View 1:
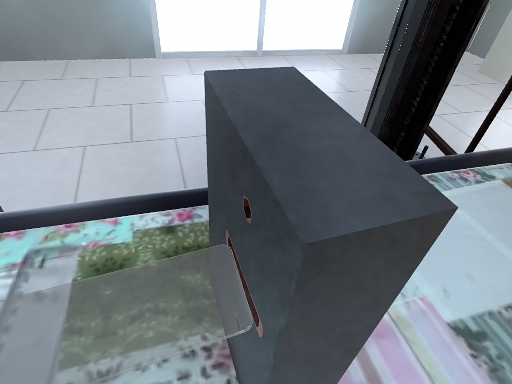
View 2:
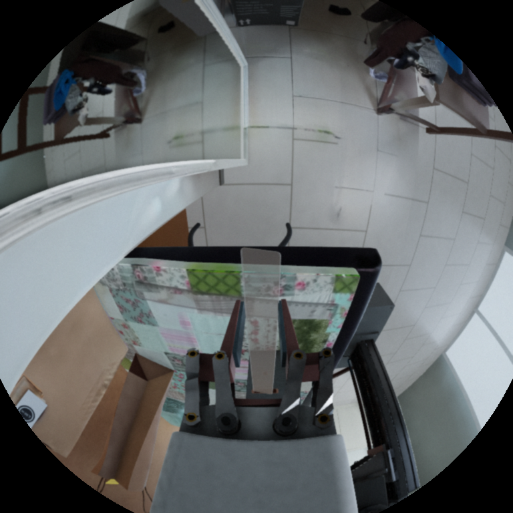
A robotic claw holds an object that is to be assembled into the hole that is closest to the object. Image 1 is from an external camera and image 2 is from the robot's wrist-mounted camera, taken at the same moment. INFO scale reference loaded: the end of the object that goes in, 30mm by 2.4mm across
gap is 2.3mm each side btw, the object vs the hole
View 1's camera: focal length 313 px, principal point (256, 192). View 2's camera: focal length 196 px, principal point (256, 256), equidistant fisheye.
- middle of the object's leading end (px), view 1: (241, 282)
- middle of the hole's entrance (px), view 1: (241, 278)
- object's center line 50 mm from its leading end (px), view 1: (75, 330)
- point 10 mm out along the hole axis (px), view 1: (212, 285)
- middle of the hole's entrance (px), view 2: (265, 391)
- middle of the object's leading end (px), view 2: (262, 392)
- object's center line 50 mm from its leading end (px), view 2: (262, 376)
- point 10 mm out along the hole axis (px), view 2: (264, 388)
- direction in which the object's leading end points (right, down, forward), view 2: [0.03, 0.92, 0.40]
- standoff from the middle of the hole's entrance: 1.3 mm
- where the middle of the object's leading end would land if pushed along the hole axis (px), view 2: (262, 392)
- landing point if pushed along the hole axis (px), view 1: (245, 281)
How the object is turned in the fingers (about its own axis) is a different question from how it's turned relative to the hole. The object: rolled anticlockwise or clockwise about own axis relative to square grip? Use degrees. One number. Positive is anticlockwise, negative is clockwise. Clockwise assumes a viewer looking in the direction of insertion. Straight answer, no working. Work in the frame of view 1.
-13
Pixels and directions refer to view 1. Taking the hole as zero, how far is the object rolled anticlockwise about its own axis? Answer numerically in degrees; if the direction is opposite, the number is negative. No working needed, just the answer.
-12
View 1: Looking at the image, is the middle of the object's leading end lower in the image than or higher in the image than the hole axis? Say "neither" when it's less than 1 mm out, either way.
lower
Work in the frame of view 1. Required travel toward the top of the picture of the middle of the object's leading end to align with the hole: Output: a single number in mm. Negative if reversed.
1.3
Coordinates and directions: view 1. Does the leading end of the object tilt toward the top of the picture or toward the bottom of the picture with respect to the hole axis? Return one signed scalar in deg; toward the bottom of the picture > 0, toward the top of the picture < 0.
-2
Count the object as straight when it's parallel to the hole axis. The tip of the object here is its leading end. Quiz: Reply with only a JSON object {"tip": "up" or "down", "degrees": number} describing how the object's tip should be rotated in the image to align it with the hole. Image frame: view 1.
{"tip": "down", "degrees": 2}
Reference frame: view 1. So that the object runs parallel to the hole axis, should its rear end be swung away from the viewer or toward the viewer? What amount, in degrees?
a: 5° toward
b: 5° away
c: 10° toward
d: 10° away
a
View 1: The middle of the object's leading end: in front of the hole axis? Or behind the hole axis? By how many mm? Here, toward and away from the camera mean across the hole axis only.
in front, 4.4 mm
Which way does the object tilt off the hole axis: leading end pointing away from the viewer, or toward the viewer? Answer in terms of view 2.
toward
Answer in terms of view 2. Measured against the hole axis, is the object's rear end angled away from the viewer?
yes
